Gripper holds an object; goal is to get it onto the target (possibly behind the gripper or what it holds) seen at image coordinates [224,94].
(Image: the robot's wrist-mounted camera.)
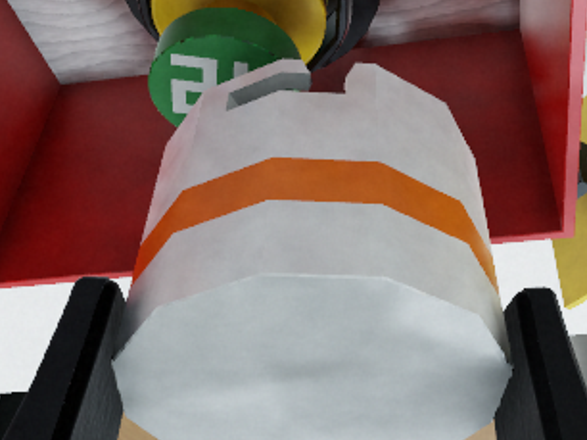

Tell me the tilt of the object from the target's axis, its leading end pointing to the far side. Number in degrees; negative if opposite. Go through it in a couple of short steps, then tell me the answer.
If it were straight, the object would be seen about 51° from end-on
It's seen about 46° from end-on
Its rear end leans 51 - 46 = 5° to the near side, so its leading end points to the far side
Answer: +5

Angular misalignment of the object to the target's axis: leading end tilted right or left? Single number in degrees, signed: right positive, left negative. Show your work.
Leading end at [321, 180]
30 mm back along its center line: [317, 300]
If it were straight, that would be at [313, 308]
The difference has a component of 2.5 px right
At about 5.53 px/mm, that's 2.5 / 5.53 = 0.5 mm
Its rear end leans asin(0.5 / 30) = 1° that way, so its leading end points left
Answer: -1

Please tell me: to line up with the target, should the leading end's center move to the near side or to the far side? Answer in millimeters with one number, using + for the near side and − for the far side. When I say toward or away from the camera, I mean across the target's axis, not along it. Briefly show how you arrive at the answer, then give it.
Leading end at [321, 180], target at [224, 94]
Gap along the axis ≈ 19.2 mm
Pushed straight on, it lands at [325, 114]
Its miss has a component of 6.4 px to the far side
Scale that way ≈ 3.16 px/mm
Offset = 6.4 / 3.16 = 2.0 mm
Answer: +2.0
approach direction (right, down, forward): [0.00, -0.73, 0.68]
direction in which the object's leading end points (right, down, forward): [-0.03, -0.67, 0.74]
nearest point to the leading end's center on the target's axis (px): [211, 160]
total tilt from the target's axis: 5°
